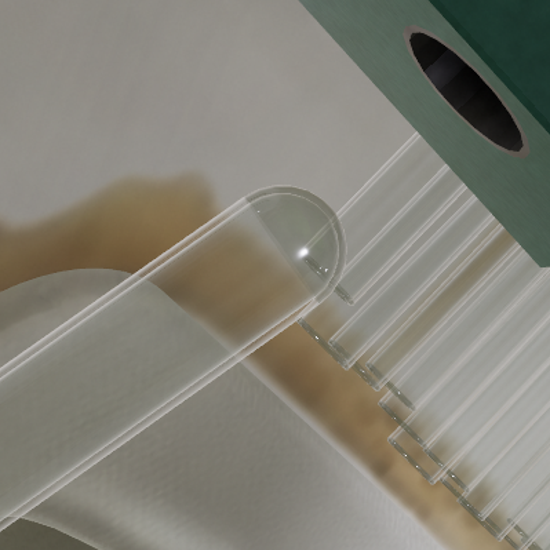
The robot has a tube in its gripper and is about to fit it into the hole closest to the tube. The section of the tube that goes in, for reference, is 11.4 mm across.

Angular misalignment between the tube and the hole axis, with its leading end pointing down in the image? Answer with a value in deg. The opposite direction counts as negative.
+8
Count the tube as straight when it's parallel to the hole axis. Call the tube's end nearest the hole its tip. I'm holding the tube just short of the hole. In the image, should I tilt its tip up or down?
Up
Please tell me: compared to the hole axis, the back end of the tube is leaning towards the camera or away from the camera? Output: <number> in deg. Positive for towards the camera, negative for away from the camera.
-4
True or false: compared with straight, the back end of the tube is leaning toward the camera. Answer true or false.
false
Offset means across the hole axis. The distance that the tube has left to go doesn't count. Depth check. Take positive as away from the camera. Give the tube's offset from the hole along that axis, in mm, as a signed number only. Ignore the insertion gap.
+3.1
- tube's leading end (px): (335, 212)
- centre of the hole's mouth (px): (465, 92)
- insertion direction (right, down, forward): [0.73, -0.67, 0.15]
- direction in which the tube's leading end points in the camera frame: [0.82, -0.57, 0.07]
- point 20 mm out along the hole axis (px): (296, 249)
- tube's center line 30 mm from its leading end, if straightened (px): (76, 453)
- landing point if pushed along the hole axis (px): (458, 97)
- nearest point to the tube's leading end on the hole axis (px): (339, 209)
